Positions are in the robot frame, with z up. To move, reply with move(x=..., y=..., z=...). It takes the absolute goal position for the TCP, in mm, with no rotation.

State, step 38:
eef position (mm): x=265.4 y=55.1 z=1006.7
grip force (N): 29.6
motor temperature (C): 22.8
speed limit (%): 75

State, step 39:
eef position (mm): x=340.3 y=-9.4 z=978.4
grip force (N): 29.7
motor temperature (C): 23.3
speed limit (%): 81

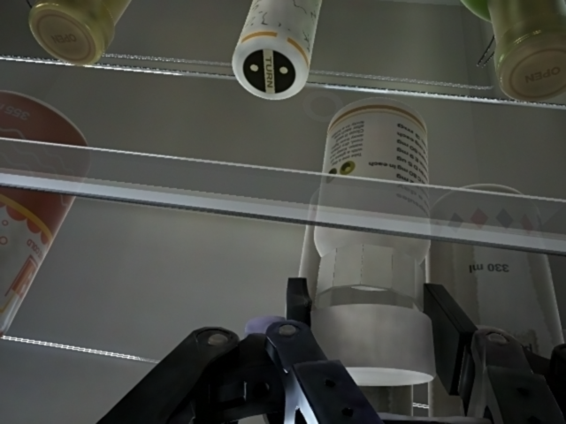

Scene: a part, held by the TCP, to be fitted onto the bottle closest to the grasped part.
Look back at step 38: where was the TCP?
x=265.4 y=55.1 z=1006.7

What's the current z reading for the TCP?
978.4

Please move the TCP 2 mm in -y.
move(x=340.3, y=-11.4, z=978.4)
